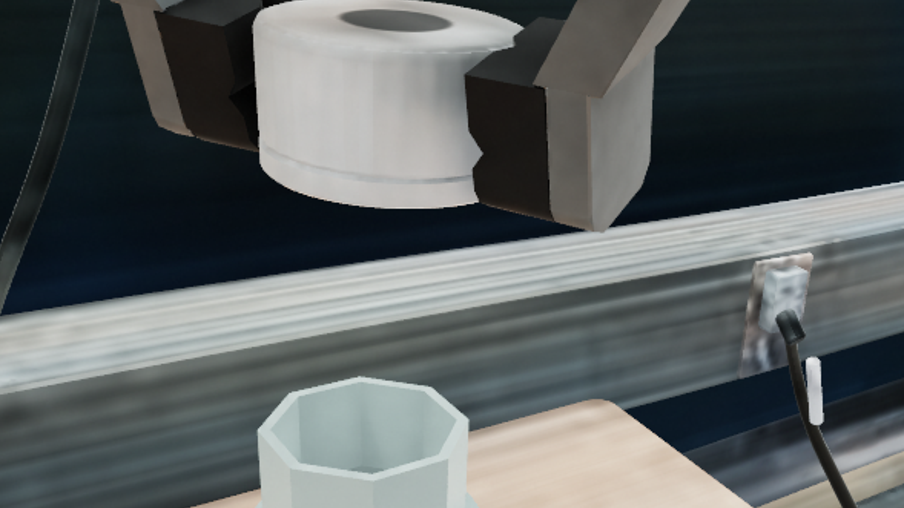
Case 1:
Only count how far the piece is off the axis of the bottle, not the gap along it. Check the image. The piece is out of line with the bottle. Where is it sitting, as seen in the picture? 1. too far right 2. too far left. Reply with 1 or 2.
1
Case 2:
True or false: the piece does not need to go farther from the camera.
True
